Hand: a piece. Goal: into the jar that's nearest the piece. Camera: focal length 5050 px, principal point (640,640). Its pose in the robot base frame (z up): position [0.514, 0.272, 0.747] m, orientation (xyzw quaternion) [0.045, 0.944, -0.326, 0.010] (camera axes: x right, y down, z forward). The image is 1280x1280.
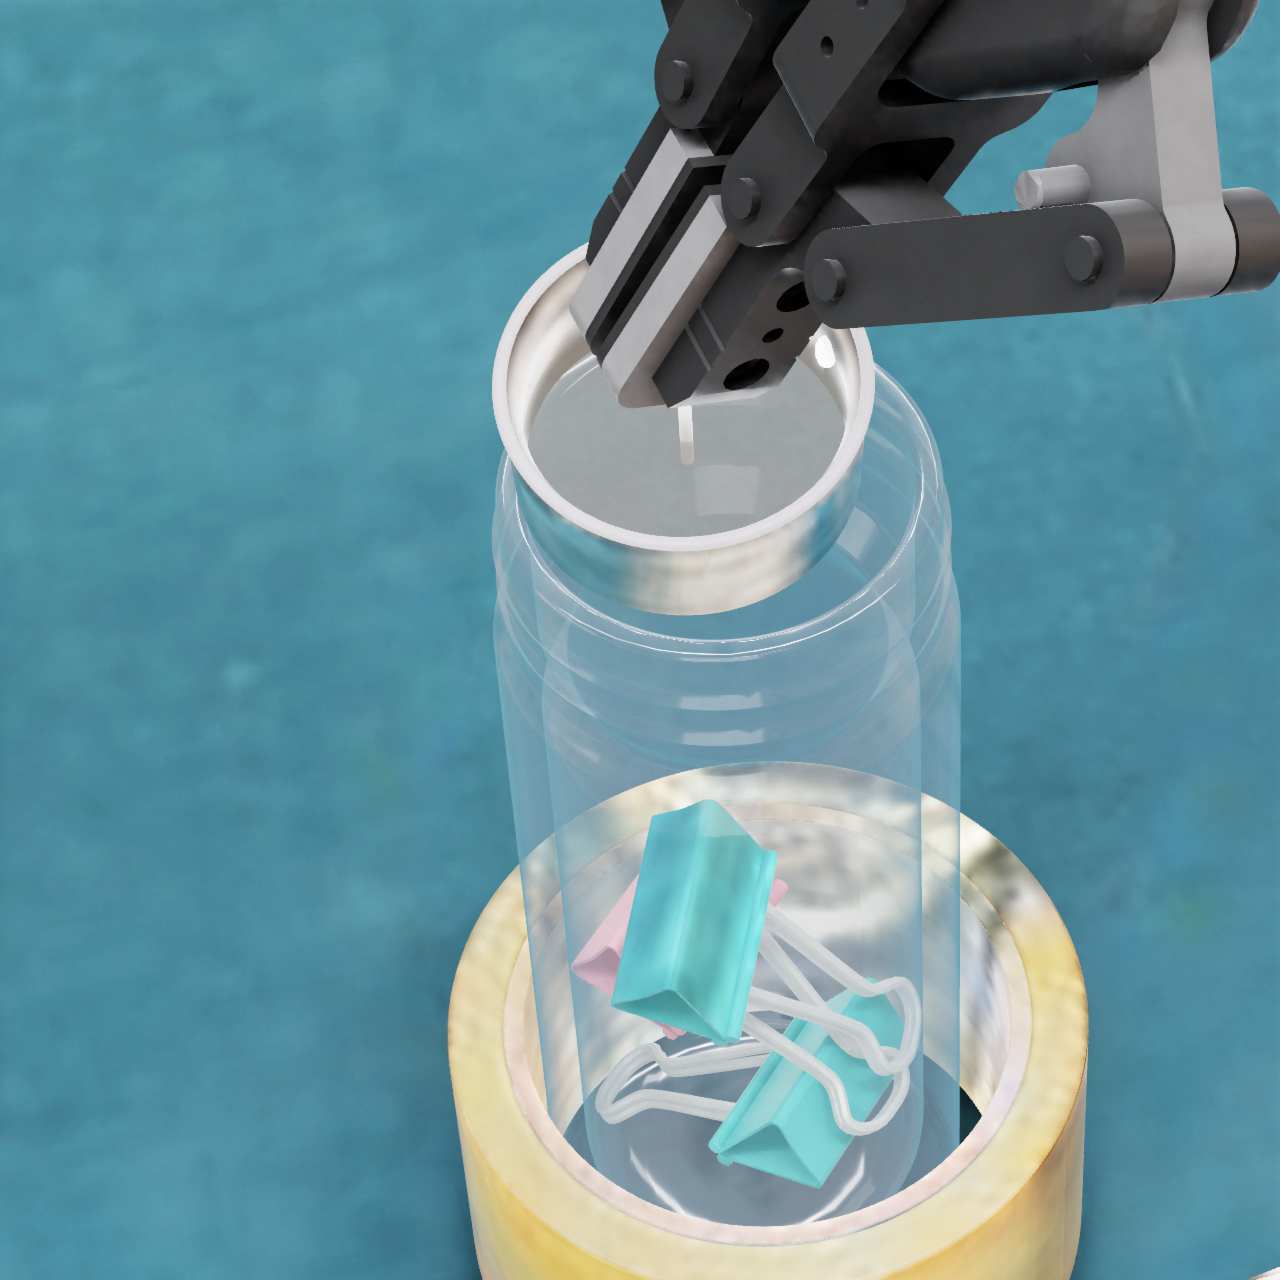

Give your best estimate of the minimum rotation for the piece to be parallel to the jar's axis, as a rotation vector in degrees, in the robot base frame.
[11, 0, 0]
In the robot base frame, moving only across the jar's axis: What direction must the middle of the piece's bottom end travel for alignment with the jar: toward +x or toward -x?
-x
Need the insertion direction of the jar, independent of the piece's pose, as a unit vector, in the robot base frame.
[0.00, 0.00, -1.00]
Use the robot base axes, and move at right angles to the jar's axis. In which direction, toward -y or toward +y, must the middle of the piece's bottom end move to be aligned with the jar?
-y
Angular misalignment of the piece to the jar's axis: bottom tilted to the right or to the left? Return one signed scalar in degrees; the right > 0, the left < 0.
0
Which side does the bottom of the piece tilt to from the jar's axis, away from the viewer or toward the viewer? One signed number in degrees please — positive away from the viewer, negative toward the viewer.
11
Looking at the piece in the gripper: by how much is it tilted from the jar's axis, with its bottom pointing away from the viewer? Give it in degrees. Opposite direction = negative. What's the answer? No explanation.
11
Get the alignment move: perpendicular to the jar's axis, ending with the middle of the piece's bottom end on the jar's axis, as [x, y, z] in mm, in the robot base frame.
[-4.1, -1.3, 0.0]
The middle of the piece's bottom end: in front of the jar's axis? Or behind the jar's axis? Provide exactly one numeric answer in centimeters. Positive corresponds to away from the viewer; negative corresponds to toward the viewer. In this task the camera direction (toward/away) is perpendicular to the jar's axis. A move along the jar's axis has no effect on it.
-0.15
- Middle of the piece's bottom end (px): (687,461)
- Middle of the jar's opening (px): (718,481)
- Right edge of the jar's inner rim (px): (917,469)
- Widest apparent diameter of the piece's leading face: 349 px
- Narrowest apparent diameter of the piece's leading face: 303 px
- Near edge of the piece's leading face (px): (696,615)
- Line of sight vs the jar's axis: 40°
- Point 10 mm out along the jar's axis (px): (716,433)
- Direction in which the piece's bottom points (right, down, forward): [0.04, 0.46, 0.89]
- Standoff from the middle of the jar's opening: 0.63 cm
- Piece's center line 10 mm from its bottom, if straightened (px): (684,413)
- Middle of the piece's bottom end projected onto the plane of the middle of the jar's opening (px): (689,491)
